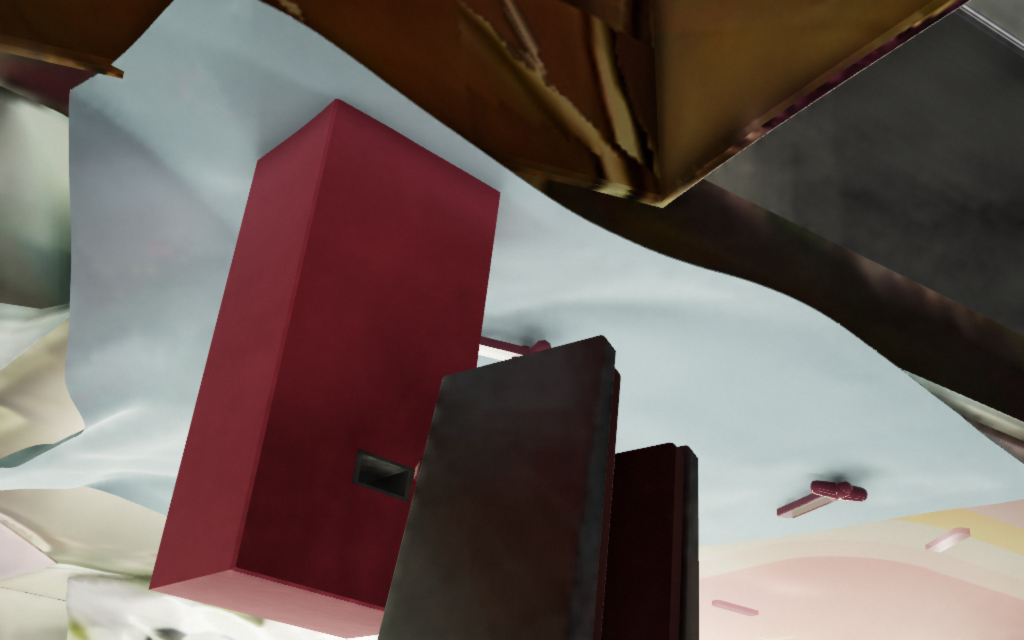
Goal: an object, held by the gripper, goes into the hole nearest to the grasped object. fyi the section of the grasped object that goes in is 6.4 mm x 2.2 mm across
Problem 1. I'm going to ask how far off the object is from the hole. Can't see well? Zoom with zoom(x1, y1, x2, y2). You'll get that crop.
zoom(320, 420, 450, 550)
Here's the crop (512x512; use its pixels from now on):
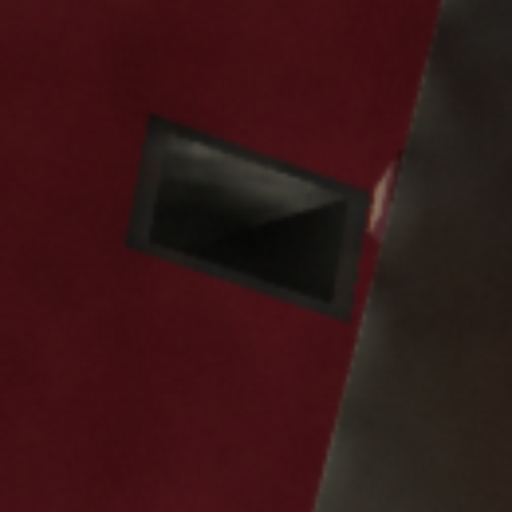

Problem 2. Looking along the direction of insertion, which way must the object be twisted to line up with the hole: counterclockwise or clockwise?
counterclockwise

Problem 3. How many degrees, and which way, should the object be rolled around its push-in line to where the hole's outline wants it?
11° counterclockwise.

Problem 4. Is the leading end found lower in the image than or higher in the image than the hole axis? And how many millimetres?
2.1 mm lower

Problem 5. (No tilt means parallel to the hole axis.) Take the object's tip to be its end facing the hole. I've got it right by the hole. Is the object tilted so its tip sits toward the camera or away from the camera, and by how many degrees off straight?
Tip toward the camera, 21°

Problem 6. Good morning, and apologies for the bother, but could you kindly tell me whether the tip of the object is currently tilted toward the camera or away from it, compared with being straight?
Toward

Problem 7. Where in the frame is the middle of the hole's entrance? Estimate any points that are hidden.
(250, 219)

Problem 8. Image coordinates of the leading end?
(396, 233)

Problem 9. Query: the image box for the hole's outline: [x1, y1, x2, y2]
[148, 132, 348, 304]

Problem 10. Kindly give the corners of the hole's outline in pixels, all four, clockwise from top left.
(168, 132), (348, 197), (331, 304), (148, 241)

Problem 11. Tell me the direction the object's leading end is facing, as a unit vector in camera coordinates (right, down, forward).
[-0.86, 0.28, 0.42]

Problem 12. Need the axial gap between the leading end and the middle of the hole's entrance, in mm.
8.7

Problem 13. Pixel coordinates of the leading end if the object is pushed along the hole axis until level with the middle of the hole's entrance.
(264, 272)

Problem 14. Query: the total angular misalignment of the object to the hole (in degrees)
21
